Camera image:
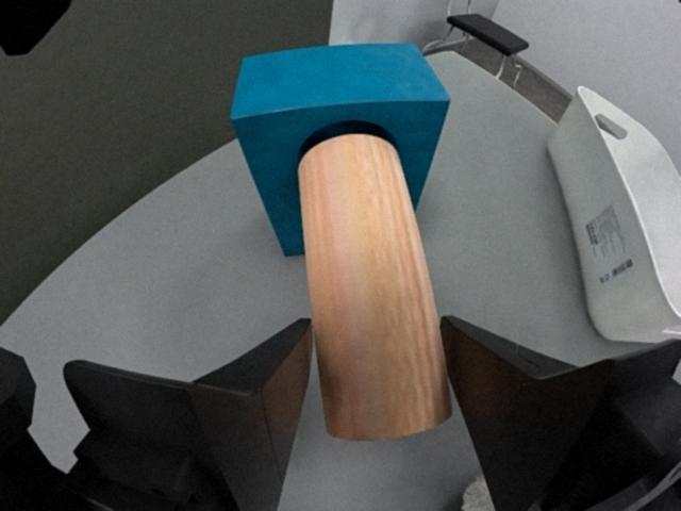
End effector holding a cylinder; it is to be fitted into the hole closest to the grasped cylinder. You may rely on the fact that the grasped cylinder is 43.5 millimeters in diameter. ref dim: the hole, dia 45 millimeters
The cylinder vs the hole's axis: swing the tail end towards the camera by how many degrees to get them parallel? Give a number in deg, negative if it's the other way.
5
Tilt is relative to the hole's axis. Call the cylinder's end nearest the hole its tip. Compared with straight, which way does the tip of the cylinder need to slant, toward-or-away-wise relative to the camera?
Away from the camera
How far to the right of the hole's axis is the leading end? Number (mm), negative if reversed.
-0.4
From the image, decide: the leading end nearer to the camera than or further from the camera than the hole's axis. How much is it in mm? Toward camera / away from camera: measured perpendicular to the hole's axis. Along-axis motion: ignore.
further, 0.2 mm
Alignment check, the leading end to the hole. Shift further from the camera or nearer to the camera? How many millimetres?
nearer, 0.2 mm
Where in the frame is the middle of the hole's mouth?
[348, 159]
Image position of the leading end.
[348, 167]
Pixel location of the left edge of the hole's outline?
[298, 169]
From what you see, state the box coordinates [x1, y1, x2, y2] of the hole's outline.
[296, 120, 398, 190]
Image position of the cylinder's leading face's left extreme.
[299, 177]
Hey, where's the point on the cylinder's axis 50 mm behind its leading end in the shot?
[368, 280]
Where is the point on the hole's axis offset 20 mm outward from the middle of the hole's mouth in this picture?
[355, 195]
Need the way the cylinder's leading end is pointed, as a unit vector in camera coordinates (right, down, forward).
[-0.13, -0.93, 0.34]
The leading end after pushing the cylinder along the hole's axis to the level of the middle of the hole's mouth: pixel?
[347, 160]
